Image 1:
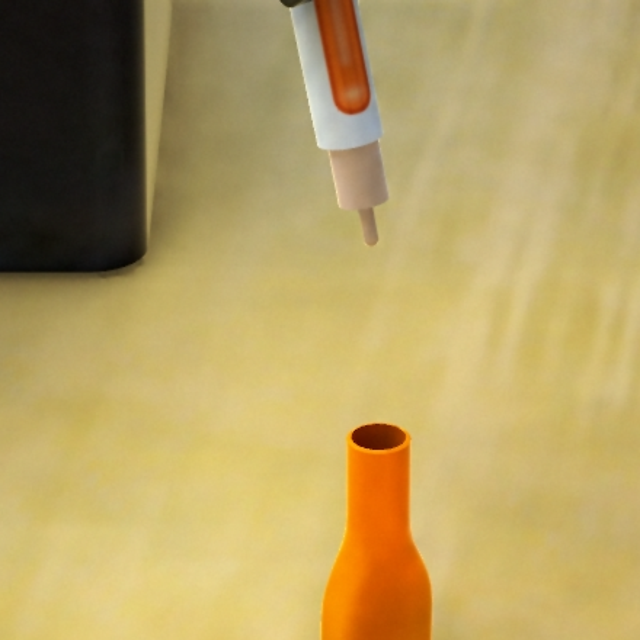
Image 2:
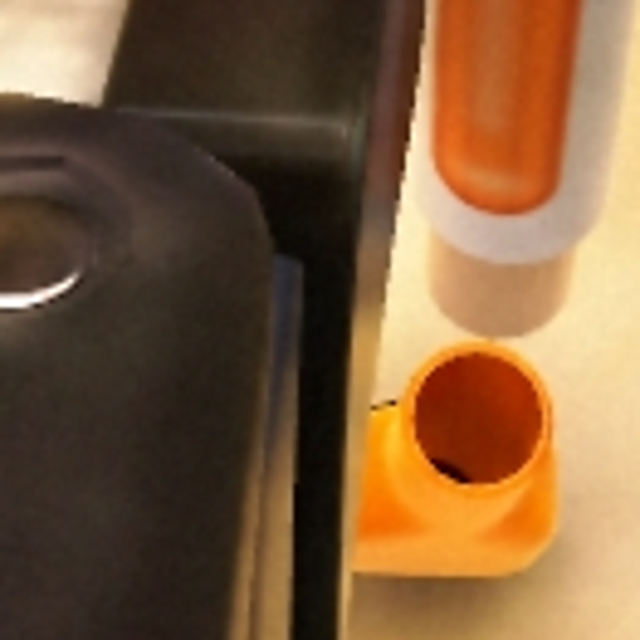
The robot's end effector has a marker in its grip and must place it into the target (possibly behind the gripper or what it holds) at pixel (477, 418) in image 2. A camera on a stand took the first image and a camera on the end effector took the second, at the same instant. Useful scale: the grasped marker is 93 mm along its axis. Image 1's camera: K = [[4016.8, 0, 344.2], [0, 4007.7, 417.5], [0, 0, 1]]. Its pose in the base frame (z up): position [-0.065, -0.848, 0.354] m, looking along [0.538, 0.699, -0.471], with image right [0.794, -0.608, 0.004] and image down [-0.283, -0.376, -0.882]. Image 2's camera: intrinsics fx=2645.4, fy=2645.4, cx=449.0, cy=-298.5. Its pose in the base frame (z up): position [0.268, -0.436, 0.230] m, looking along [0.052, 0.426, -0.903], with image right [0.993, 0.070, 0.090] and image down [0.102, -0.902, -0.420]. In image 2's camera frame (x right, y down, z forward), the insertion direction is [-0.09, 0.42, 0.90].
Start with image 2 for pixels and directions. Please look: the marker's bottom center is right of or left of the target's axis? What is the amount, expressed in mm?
2.8 mm left

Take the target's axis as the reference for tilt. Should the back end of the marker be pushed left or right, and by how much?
Right, 3°

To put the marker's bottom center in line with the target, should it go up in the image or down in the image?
Up

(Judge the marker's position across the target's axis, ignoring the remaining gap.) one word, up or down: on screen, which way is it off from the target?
down

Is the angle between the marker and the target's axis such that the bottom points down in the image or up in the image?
Down
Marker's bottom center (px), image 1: (372, 246)
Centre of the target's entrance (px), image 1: (378, 436)
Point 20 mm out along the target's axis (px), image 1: (379, 325)
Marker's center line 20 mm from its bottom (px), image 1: (349, 124)
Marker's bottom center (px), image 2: (491, 328)
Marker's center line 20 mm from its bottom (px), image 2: (513, 156)
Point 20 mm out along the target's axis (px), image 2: (510, 360)
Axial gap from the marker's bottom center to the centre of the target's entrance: 35.3 mm
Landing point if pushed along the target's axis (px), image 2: (436, 436)
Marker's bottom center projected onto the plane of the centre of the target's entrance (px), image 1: (370, 445)

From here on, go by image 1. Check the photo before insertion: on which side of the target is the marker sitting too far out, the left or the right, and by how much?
The left, 1.2 mm

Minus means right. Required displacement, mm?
-1.2 mm
